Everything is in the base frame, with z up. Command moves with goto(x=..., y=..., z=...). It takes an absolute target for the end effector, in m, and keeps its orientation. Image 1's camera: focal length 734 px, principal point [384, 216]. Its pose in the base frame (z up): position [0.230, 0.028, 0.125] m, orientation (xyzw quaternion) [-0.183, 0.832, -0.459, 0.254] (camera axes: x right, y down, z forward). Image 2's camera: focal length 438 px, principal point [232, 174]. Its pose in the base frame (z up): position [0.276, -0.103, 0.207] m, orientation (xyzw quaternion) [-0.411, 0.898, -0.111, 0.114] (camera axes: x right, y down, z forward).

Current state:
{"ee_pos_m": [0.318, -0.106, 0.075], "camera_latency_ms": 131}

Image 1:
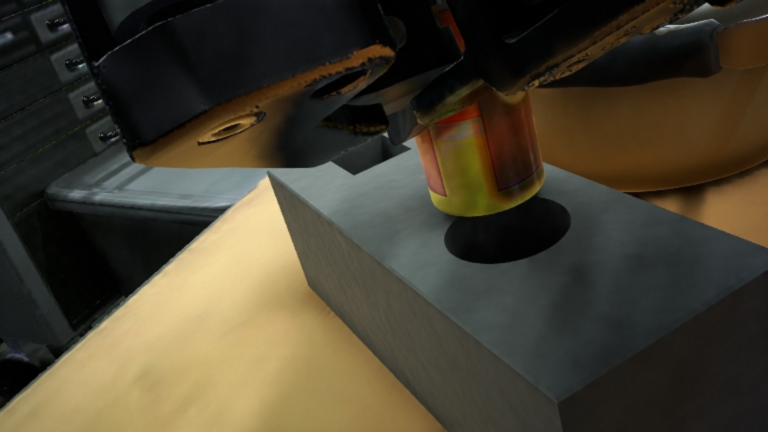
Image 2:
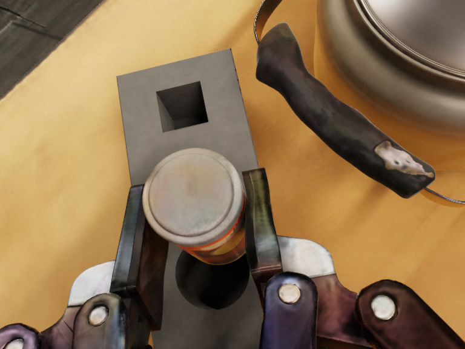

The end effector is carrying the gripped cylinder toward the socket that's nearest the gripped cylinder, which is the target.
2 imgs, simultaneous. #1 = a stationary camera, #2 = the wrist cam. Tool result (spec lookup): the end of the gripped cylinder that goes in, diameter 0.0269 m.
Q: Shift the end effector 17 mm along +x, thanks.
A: goto(x=0.335, y=-0.106, z=0.075)
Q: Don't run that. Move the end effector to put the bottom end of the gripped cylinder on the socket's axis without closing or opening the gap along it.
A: goto(x=0.308, y=-0.094, z=0.075)
